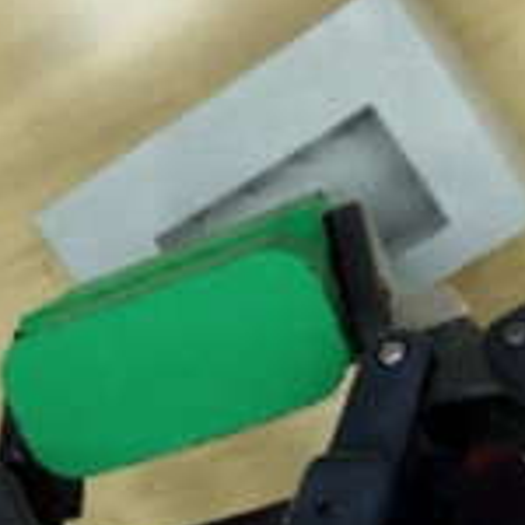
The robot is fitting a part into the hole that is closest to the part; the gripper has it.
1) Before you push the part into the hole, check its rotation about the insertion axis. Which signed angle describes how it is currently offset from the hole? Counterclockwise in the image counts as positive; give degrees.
-10°
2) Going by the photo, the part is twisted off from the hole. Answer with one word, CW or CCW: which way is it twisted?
CW
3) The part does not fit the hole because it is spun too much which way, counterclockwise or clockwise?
clockwise
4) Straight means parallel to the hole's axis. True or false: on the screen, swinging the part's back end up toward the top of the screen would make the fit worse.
True
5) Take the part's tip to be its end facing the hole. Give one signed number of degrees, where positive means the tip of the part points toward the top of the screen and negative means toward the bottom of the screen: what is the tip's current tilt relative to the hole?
-12
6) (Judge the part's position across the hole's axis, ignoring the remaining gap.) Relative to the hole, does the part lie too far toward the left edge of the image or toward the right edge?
It lies too far toward the left edge.
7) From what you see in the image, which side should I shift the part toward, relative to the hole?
The right
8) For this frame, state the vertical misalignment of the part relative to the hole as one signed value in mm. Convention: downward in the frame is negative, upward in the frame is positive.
-11.8 mm
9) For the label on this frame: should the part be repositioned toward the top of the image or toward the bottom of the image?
Top
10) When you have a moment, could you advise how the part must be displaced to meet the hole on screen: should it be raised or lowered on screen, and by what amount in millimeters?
Raised, 11.8 mm
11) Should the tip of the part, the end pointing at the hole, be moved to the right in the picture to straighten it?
Yes
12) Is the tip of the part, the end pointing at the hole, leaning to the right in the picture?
No
